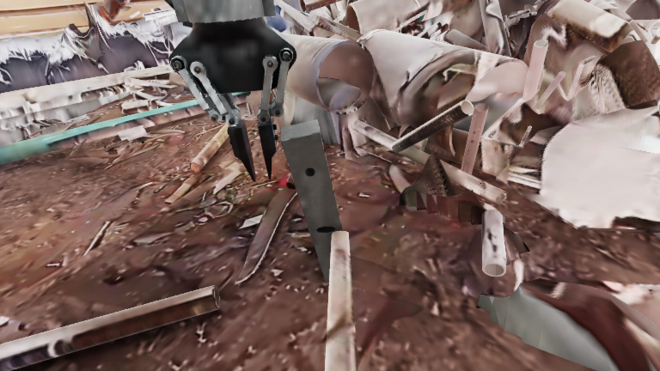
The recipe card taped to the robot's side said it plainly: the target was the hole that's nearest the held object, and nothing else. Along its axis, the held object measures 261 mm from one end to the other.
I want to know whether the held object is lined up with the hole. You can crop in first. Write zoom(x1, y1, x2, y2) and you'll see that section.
zoom(290, 200, 390, 300)
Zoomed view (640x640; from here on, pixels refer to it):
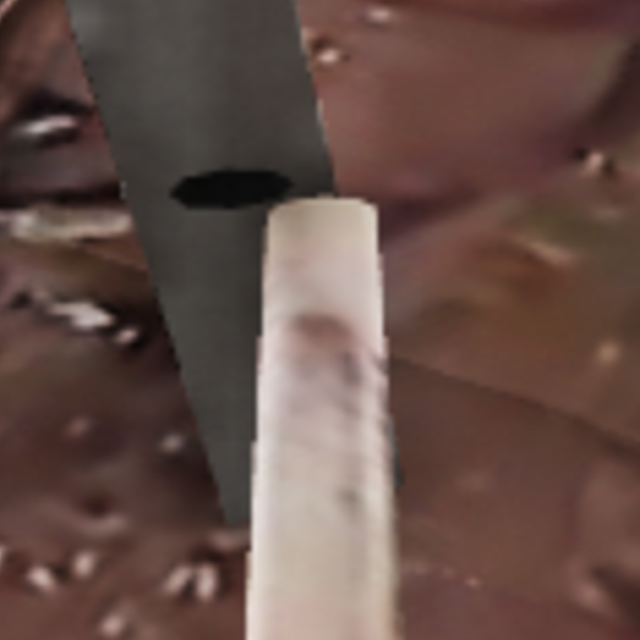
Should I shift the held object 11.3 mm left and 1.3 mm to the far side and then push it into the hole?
Not yet. Tilt the held object's rear end 6 deg right and 17 deg to the far side, pivoting on its leading end. Then make that move, and guide it straight in.
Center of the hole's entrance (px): (231, 189)
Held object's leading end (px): (321, 211)
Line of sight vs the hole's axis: 42 deg
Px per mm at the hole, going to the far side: 5.6
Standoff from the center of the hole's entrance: 8.7 mm
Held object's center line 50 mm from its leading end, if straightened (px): (385, 527)
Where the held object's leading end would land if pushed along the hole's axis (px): (312, 167)
